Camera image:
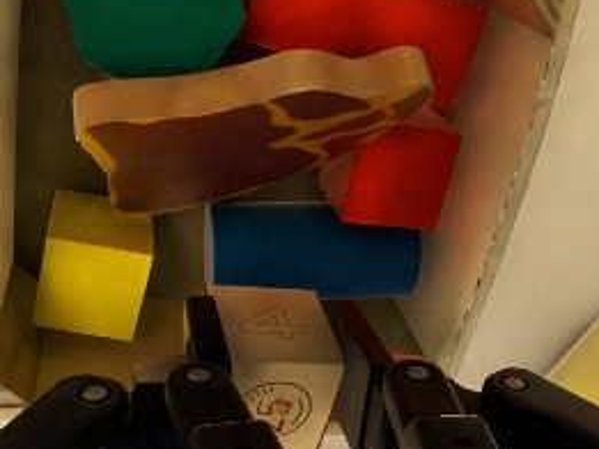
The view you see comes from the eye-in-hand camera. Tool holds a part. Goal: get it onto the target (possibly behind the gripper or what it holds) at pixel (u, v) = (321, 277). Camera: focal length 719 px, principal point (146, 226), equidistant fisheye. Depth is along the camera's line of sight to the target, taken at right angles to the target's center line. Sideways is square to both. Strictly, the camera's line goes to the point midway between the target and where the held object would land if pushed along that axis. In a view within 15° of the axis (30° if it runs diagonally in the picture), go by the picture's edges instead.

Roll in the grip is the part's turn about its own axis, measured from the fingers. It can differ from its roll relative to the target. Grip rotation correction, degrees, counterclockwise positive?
+5°
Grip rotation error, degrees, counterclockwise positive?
-5°
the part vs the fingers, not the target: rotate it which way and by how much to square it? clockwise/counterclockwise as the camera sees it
counterclockwise, 5°
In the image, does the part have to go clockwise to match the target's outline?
No.
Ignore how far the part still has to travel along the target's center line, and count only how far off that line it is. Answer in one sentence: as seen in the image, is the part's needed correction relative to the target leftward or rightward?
Its needed correction is rightward.
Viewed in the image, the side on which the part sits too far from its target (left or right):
Left
